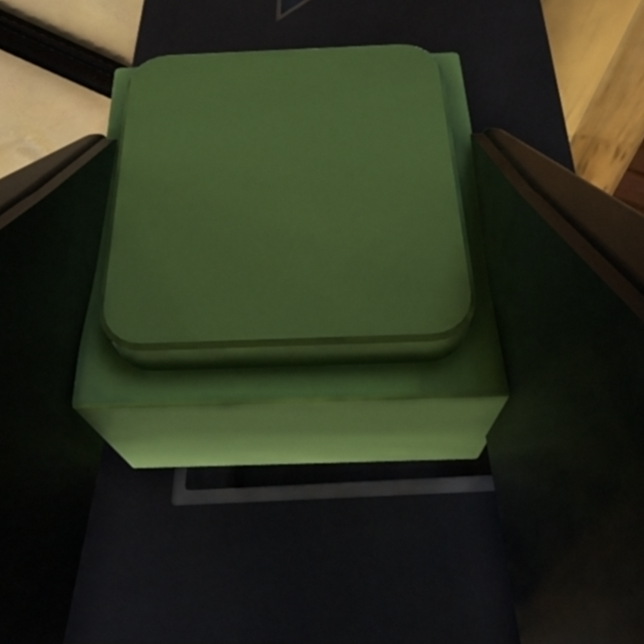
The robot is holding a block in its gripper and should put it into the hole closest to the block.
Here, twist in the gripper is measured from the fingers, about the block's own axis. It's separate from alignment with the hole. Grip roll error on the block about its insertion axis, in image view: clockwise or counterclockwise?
counterclockwise
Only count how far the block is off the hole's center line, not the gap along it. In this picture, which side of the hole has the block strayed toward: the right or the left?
It has strayed toward the right.
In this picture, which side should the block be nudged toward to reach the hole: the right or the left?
It should be nudged toward the left.
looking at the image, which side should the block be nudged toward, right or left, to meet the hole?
left
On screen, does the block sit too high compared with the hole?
No
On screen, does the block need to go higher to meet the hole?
Yes
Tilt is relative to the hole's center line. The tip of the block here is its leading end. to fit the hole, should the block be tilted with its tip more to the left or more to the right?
right
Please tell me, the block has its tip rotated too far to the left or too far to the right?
Too far to the left.
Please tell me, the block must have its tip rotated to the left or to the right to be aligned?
To the right.
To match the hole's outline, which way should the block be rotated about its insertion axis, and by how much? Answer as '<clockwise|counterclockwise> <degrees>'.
clockwise 2
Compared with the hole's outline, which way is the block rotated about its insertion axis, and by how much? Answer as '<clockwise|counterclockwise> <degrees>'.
counterclockwise 2
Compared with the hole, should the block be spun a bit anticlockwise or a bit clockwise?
clockwise
